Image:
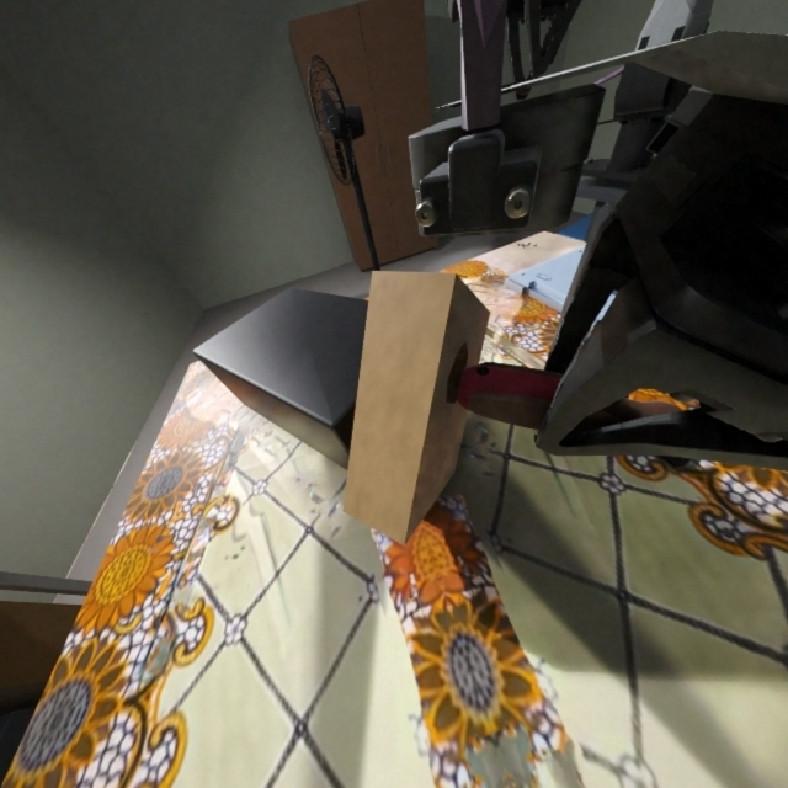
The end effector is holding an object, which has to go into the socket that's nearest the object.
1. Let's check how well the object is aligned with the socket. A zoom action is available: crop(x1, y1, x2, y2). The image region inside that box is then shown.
crop(290, 230, 650, 590)
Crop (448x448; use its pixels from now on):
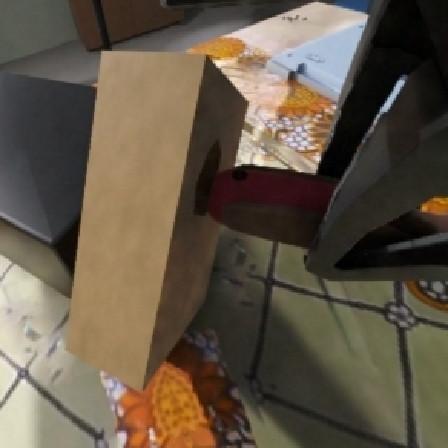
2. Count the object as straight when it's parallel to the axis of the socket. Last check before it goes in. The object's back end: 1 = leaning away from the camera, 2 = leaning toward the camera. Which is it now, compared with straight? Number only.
1
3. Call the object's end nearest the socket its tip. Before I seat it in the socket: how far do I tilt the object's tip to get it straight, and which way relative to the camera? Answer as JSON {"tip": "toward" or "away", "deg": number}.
{"tip": "away", "deg": 6}
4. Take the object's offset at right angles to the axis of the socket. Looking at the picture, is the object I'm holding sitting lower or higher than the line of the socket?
lower
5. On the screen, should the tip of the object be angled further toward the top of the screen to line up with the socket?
Yes
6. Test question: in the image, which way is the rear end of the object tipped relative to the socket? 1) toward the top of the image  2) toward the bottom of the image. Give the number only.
1
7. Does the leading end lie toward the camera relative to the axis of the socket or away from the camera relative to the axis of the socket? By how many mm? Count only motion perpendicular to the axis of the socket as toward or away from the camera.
Hard to tell from this view: somewhere between 6.0 mm toward and 6.0 mm away. I'd look again from closer, or from another side.
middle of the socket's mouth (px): (208, 181)
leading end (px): (210, 193)
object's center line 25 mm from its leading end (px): (272, 205)
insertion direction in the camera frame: [-0.87, -0.23, 0.44]
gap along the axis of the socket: 2.0 mm
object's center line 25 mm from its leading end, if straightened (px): (272, 207)
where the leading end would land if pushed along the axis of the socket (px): (205, 192)
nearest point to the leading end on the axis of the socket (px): (213, 181)
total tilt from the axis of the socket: 6°
